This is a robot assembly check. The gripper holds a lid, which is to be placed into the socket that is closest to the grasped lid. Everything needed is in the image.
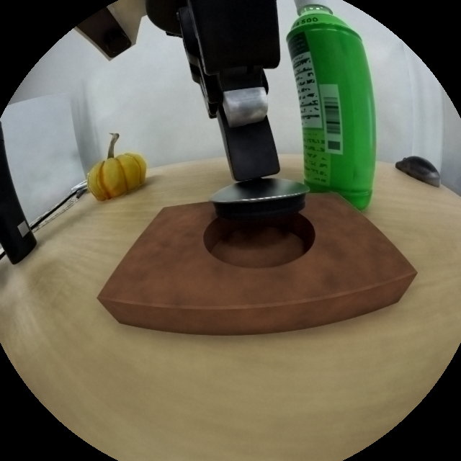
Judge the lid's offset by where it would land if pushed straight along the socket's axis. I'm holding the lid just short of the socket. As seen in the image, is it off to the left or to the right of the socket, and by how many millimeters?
To the right, 1.3 mm

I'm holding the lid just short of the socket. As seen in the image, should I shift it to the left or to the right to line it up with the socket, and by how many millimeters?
To the left, 1.3 mm

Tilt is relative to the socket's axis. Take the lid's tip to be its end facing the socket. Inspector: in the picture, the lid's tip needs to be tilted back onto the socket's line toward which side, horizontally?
Left

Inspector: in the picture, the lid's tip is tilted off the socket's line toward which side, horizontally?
Right

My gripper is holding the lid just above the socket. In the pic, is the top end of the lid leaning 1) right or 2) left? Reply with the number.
2

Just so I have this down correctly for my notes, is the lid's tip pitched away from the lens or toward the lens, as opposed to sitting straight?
Toward

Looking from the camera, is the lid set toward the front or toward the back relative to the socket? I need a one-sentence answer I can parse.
It is set toward the back.

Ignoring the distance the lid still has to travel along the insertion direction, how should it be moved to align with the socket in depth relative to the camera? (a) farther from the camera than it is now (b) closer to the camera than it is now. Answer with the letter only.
b

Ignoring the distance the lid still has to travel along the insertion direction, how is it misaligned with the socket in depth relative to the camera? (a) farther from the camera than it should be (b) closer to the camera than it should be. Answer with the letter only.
a
